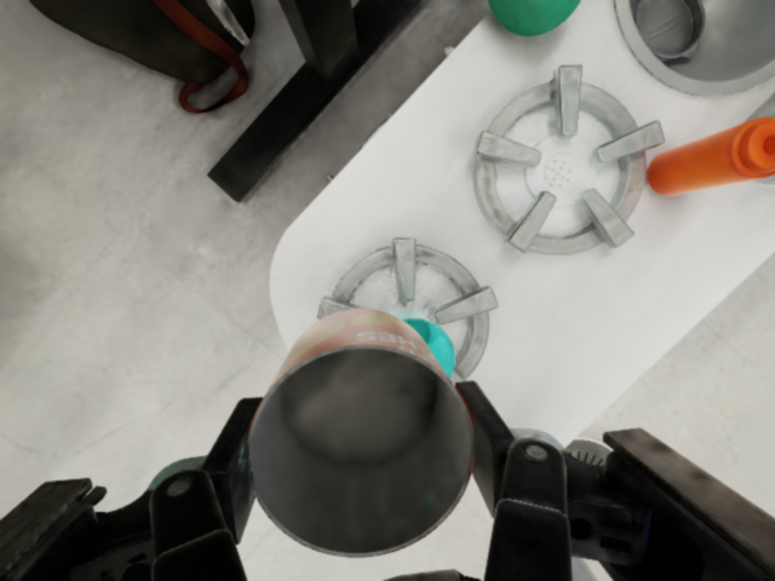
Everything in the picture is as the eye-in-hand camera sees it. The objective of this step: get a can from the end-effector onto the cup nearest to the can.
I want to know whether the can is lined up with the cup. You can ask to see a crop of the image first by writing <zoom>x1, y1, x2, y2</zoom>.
<zoom>220, 260, 520, 560</zoom>
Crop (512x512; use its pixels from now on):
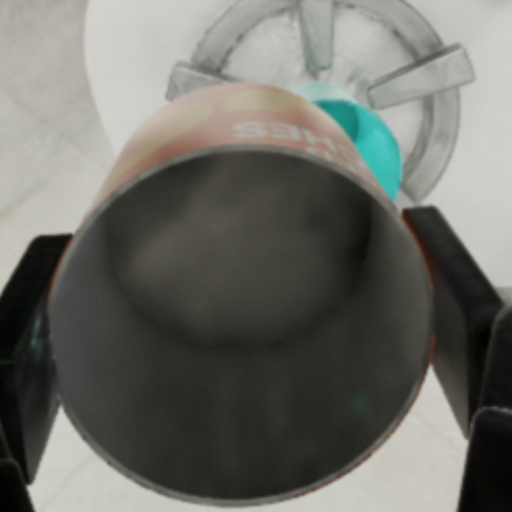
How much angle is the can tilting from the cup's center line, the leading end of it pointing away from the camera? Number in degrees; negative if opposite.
-1
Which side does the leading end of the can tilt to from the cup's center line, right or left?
Left
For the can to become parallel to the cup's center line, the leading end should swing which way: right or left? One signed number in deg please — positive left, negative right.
-4
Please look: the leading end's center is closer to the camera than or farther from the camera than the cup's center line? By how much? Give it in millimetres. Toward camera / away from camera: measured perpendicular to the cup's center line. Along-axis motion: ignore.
Closer, 10.1 mm
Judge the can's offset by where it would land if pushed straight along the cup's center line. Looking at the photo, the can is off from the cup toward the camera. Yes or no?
Yes
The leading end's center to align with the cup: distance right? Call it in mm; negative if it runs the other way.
26.7
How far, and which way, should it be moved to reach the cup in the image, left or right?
26.7 mm right
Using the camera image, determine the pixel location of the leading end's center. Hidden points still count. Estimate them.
[240, 210]
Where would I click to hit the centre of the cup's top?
[330, 170]
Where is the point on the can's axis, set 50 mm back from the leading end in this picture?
[244, 316]
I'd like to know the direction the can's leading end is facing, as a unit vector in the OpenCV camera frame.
[-0.08, -0.14, 0.99]
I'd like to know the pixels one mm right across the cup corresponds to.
3.0
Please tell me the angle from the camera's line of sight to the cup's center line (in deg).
18 degrees
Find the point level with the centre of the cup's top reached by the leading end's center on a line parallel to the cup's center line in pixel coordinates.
[248, 148]
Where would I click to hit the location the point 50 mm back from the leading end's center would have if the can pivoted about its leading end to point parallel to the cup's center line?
[225, 312]
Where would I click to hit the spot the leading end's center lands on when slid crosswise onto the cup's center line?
[350, 240]
